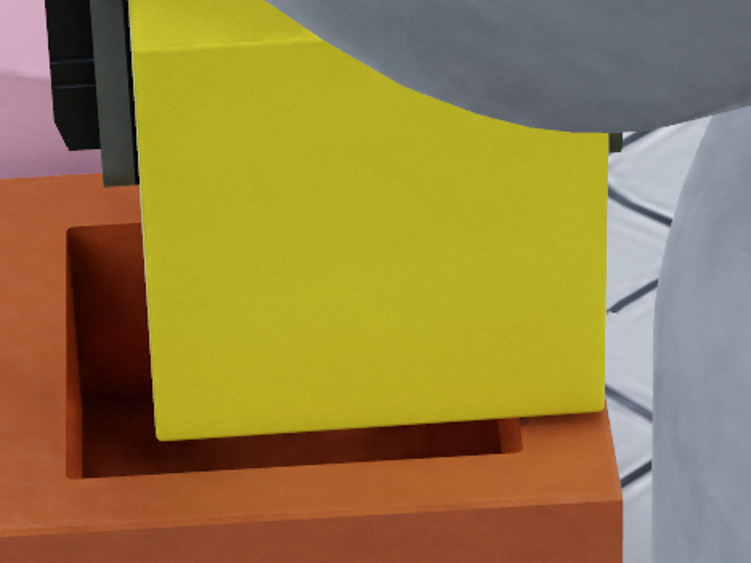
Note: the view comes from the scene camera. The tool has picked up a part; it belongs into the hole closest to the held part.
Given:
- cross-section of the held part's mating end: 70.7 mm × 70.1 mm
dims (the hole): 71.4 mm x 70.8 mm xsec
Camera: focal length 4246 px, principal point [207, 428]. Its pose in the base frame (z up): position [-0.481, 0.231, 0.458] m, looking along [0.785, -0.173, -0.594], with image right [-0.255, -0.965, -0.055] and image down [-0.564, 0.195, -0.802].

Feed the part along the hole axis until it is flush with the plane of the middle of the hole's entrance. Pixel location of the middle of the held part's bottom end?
[364, 309]
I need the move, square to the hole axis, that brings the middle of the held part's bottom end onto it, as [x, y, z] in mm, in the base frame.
[-2.7, 14.1, 0.0]
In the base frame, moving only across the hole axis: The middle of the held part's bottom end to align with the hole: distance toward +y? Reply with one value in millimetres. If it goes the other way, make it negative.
14
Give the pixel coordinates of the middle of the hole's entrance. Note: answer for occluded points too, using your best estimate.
[285, 335]
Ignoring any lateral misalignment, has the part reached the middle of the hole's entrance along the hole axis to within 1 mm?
yes
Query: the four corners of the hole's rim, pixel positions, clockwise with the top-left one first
[66, 227], [488, 201], [524, 452], [65, 479]
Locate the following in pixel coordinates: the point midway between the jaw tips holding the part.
[359, 154]
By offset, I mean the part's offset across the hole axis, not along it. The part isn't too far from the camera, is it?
Yes, it is.
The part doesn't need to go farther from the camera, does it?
No, it doesn't.
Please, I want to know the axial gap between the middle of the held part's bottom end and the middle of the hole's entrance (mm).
1
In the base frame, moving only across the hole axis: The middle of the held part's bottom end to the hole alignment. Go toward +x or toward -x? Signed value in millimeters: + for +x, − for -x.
-3
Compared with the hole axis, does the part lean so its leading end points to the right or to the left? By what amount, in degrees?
0°
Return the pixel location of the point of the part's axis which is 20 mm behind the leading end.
[360, 201]
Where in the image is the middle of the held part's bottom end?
[363, 304]
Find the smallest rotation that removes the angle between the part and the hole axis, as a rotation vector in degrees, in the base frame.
[-1, -1, 0]
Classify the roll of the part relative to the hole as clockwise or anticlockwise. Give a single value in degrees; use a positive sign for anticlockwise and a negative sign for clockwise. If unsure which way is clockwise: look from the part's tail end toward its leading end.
1
